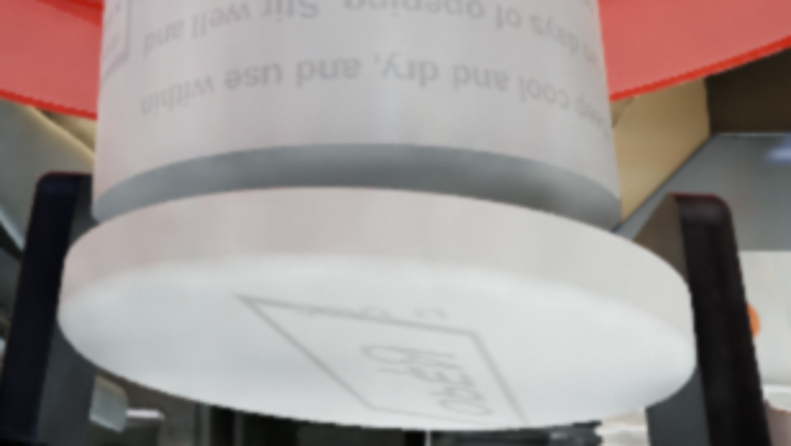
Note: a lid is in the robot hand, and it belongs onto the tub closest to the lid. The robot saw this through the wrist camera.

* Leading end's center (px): (358, 305)
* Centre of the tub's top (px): (345, 230)
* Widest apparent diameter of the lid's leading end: 625 px
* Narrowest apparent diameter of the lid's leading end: 190 px
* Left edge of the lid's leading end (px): (76, 288)
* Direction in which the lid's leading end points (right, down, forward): [0.11, -0.90, 0.41]
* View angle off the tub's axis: 75°
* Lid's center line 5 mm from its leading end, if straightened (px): (359, 342)
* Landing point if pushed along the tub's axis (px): (357, 219)

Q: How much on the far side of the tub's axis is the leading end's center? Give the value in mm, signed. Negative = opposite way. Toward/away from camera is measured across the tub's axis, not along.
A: -6

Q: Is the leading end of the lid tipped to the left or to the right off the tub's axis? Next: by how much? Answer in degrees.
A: Right, 3°

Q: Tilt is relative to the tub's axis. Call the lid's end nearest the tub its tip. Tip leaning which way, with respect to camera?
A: Away from the camera.

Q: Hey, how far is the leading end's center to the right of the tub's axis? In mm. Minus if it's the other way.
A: 2

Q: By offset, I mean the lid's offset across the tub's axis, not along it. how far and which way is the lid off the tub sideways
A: 2 mm right
